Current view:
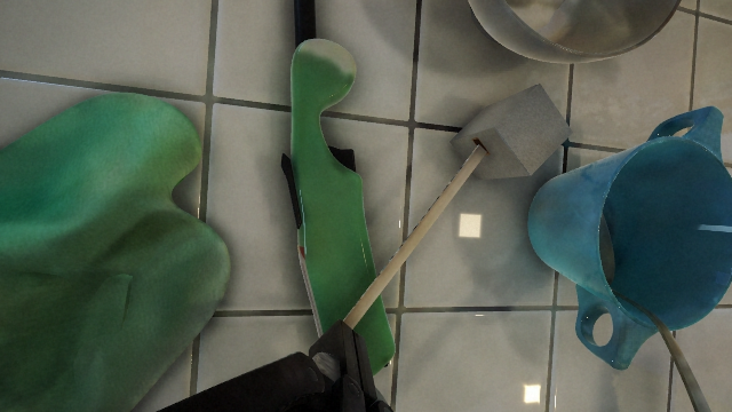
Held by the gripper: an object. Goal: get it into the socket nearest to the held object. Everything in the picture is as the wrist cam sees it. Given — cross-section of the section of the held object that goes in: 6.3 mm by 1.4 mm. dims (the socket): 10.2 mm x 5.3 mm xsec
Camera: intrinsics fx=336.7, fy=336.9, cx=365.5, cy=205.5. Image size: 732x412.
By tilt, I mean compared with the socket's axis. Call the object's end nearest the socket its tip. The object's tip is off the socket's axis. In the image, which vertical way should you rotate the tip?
Down
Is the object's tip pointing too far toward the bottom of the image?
No
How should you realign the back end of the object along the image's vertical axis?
Tilt it up
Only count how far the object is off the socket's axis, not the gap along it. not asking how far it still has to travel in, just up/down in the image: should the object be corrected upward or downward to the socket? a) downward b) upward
b
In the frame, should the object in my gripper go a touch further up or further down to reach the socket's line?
up
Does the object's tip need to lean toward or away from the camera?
It needs to lean toward the camera.
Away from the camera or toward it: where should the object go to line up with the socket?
Away from it
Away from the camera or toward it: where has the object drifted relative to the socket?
Toward it
